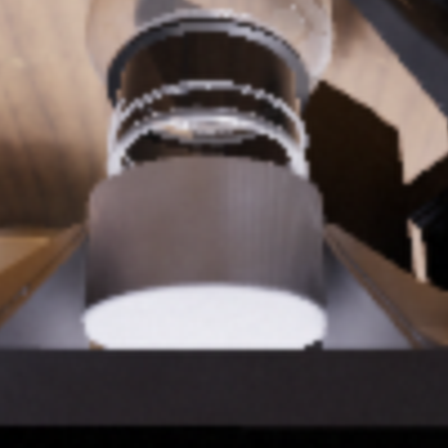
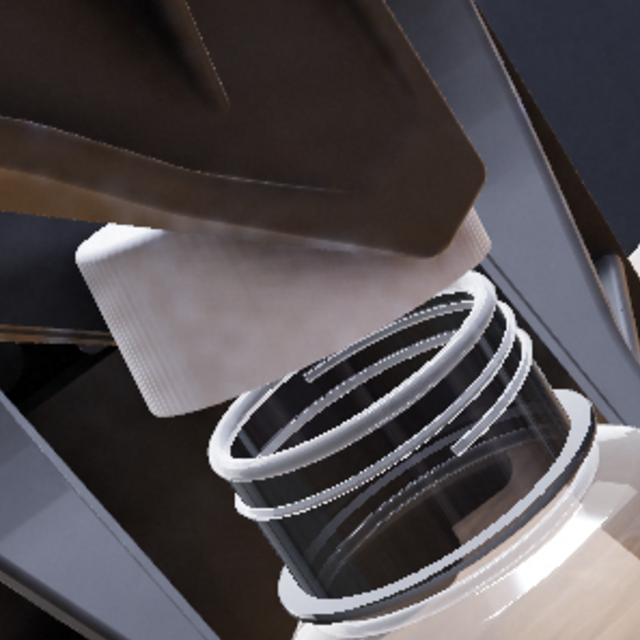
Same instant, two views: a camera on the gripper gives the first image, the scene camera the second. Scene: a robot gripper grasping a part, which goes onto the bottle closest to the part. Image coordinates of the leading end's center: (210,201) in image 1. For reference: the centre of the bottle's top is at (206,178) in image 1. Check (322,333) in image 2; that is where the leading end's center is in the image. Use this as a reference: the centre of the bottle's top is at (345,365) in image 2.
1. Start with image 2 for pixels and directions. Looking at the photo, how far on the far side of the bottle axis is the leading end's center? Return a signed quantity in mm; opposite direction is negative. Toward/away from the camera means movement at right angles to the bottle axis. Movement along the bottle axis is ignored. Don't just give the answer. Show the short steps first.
Image 2: leading end at (322,333), bottle at (345,365)
Image 1: leading end at (210,201), bottle at (206,178)
Let g be the gap along the axis, d the offset away from image 2's camera, and s the offset to the right in image 2
s ≈ -0.2 mm
In image 2 it looks 3.8 mm out along the axis: 0.96 g + 0.28 d = 3.8
In image 1 it looks 0.7 mm across the axis (right is positive): 0.73 d - 0.68 s = 0.7
Solving: g = 3.7 mm, d = 0.8 mm
Final answer: 0.8

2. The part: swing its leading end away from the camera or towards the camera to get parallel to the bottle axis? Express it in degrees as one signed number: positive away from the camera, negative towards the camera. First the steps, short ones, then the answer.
If it were straight, the part would be seen about 74° from end-on
It's seen about 82° from end-on
Its tail end leans 82 - 74 = 8° away from the camera, so its leading end points towards the camera
Final answer: 8

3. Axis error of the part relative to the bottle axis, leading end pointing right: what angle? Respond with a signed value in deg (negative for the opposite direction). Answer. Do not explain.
-6
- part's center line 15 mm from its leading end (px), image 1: (211,306)
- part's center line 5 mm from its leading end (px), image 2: (299,287)
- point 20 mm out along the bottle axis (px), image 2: (236,198)
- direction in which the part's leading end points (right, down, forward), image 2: [0.44, 0.88, 0.17]
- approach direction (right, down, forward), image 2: [0.52, 0.80, 0.30]
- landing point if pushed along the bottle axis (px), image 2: (342,364)
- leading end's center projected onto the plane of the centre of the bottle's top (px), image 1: (210,179)
